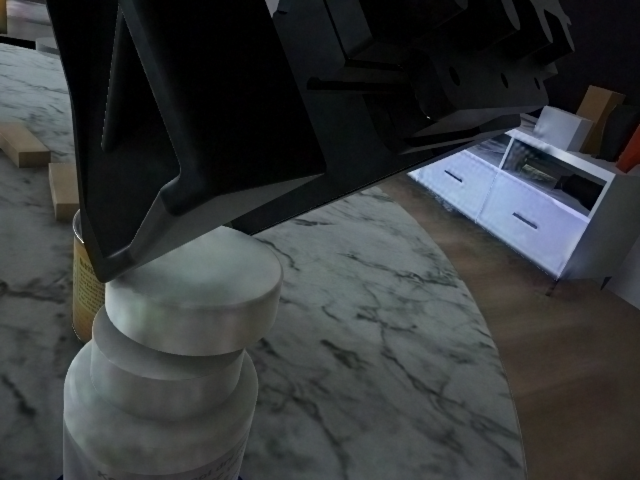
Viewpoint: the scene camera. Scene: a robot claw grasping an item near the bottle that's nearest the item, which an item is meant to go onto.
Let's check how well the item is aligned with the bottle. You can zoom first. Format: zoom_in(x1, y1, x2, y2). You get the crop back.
zoom_in(10, 90, 360, 440)
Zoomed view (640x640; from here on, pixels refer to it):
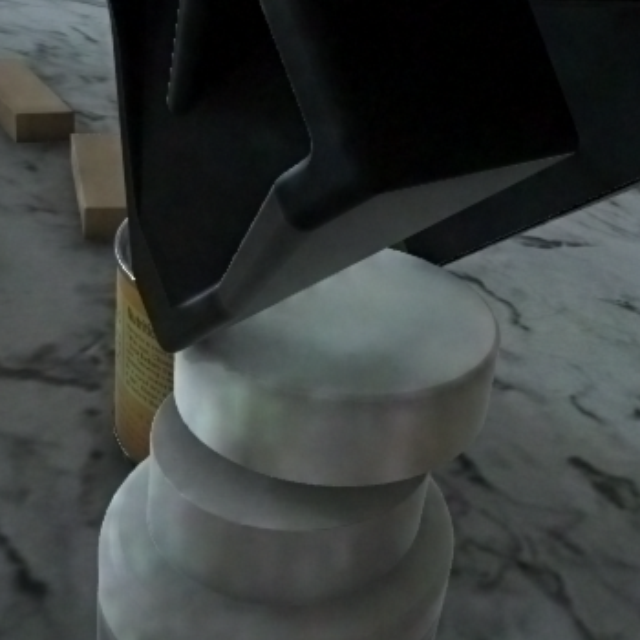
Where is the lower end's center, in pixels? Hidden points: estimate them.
x=337, y=388
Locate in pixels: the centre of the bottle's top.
x=300, y=429
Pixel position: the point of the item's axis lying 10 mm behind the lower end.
x=345, y=334
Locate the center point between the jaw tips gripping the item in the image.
x=294, y=270
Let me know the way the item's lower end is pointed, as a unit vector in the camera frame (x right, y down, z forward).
[-0.23, 0.88, 0.42]
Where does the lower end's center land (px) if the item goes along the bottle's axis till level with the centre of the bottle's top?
x=335, y=403
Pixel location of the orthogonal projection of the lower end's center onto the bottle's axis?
x=302, y=414
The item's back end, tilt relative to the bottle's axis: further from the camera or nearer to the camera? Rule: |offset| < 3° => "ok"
ok
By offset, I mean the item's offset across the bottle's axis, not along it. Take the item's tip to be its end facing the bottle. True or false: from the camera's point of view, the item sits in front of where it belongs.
False
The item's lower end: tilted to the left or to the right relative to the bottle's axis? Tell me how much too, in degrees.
0°
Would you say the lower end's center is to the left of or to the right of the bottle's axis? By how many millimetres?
4 mm right
